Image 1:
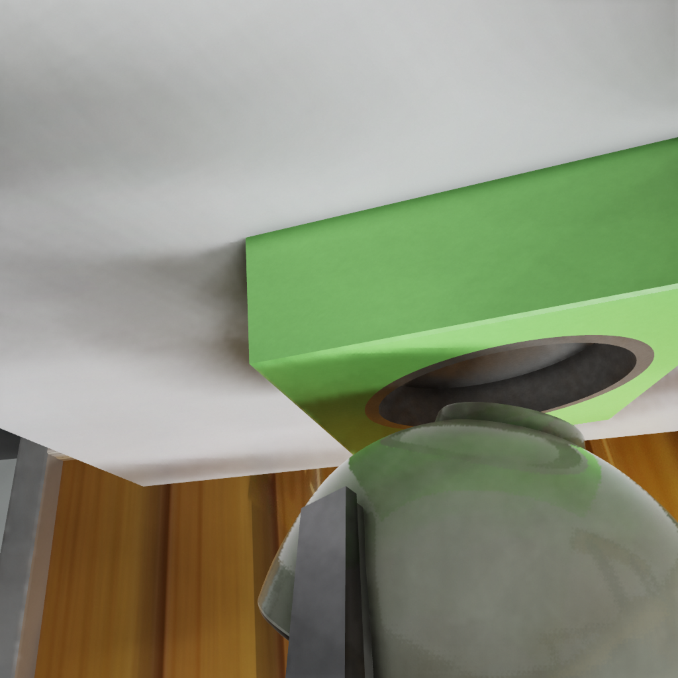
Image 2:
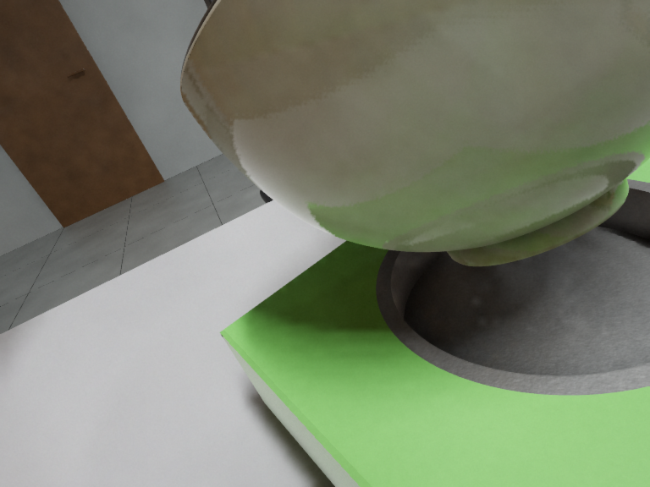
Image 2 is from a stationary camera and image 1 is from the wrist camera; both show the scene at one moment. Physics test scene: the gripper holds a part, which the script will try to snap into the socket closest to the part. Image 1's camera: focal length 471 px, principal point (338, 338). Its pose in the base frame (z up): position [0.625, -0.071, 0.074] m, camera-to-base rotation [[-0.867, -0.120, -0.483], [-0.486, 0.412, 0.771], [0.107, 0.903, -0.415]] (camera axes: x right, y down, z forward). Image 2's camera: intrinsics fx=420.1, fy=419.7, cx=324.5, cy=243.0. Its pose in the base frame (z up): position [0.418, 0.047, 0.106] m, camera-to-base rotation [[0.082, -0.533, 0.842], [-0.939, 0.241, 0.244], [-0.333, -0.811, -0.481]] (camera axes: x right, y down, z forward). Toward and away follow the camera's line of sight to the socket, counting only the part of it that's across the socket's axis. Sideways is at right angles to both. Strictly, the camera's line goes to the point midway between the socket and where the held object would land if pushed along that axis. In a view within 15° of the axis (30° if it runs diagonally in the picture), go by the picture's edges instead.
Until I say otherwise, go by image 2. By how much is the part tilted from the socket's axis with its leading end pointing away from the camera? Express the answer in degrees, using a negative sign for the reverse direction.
-14
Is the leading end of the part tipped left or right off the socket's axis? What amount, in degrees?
16° right
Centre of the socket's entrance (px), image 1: (499, 394)
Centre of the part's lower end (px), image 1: (507, 425)
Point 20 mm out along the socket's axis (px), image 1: (516, 459)
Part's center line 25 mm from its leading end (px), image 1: (495, 511)
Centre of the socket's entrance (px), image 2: (535, 255)
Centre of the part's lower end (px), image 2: (531, 223)
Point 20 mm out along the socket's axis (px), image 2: (527, 186)
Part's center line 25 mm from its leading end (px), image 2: (486, 131)
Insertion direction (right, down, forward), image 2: [0.33, 0.81, 0.48]
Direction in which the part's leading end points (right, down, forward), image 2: [0.49, 0.86, 0.15]
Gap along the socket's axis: 9.7 mm
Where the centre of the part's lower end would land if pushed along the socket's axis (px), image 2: (535, 255)
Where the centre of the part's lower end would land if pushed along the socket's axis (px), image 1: (499, 394)
